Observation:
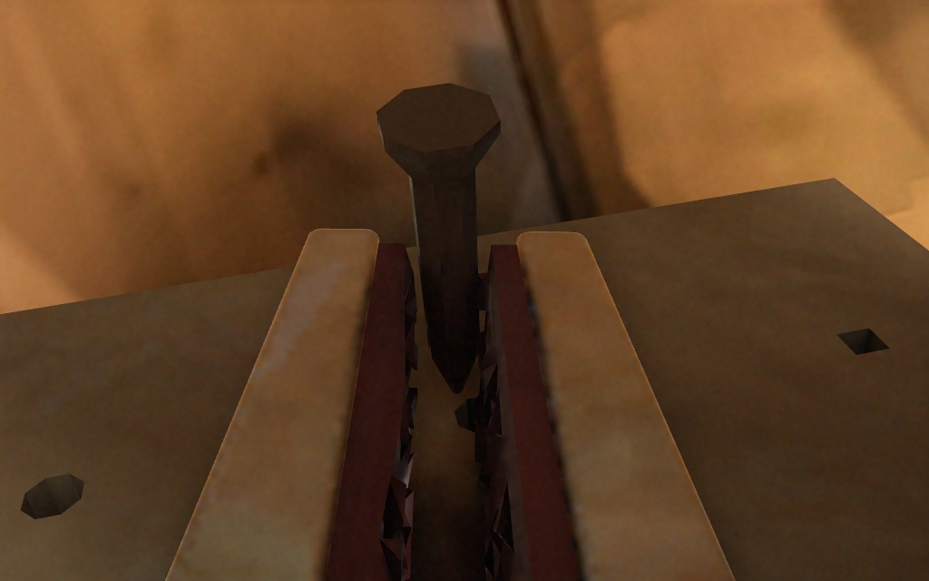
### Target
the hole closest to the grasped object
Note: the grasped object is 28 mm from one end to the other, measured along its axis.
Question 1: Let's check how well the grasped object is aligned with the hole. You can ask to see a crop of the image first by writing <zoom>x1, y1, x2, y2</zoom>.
<zoom>260, 70, 740, 550</zoom>
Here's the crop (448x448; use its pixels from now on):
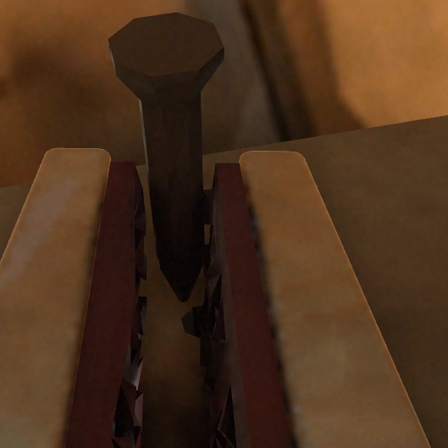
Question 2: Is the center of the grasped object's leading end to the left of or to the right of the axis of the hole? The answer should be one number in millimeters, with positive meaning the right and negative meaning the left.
-2.1
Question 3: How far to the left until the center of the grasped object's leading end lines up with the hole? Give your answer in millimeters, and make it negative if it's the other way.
-2.1
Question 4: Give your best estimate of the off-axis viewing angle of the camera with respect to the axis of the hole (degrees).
49
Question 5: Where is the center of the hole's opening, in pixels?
[207, 320]
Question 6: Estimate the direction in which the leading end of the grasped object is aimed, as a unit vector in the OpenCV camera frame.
[0.04, 0.73, 0.68]
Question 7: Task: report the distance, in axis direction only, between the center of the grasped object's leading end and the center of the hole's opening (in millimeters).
3.6
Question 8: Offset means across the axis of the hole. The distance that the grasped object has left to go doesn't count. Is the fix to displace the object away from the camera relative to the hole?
Yes
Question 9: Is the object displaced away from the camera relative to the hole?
No
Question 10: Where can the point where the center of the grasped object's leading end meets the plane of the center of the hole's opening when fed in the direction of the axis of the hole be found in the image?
[186, 327]
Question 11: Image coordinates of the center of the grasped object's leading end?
[183, 298]
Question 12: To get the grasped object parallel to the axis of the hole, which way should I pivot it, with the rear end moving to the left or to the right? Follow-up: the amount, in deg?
1° left
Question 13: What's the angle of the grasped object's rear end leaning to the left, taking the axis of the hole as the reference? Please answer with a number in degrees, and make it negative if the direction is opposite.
-1
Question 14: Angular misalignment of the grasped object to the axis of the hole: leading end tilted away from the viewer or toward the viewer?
away
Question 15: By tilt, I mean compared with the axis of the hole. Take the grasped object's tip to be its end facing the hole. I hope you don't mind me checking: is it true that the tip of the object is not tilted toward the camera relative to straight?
Yes
